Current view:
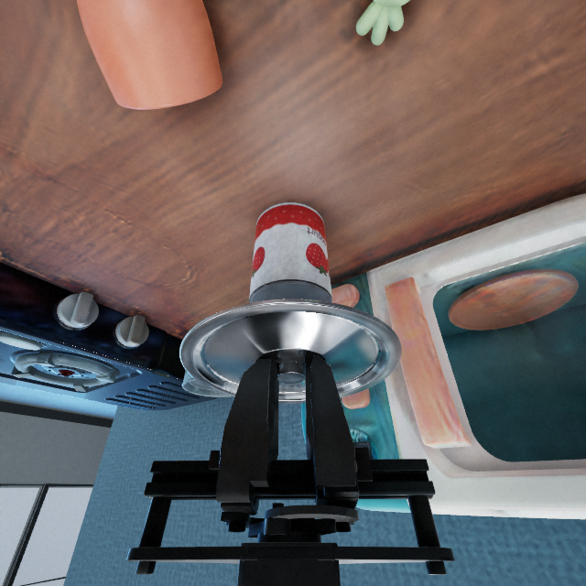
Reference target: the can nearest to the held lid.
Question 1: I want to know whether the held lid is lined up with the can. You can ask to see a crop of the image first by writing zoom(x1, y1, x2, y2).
zoom(200, 170, 510, 480)
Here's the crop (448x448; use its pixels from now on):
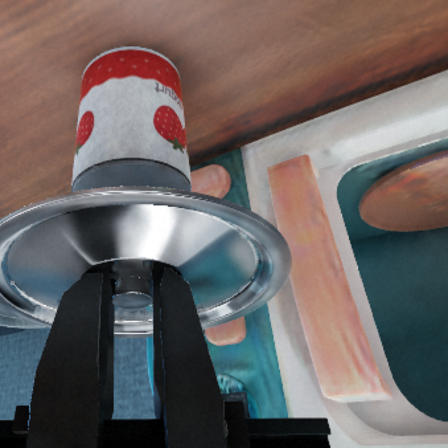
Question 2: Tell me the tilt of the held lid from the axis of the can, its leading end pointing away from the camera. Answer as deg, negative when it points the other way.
6
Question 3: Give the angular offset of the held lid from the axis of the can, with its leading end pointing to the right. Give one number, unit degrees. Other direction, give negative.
0
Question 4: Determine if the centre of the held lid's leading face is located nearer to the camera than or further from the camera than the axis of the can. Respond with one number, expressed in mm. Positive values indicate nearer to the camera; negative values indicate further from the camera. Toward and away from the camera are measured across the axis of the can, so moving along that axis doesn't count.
3.9
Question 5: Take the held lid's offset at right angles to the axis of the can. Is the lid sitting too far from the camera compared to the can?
No
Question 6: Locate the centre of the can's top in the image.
(131, 198)
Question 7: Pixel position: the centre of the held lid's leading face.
(132, 273)
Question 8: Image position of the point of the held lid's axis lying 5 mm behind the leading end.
(132, 287)
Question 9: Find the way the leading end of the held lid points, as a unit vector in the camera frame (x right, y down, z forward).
[-0.01, -0.77, 0.63]
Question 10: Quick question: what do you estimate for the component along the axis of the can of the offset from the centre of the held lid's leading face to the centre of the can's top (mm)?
30.5 mm
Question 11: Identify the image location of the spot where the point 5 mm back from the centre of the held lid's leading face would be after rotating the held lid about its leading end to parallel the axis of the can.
(132, 288)
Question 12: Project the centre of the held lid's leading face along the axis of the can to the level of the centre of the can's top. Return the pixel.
(131, 193)
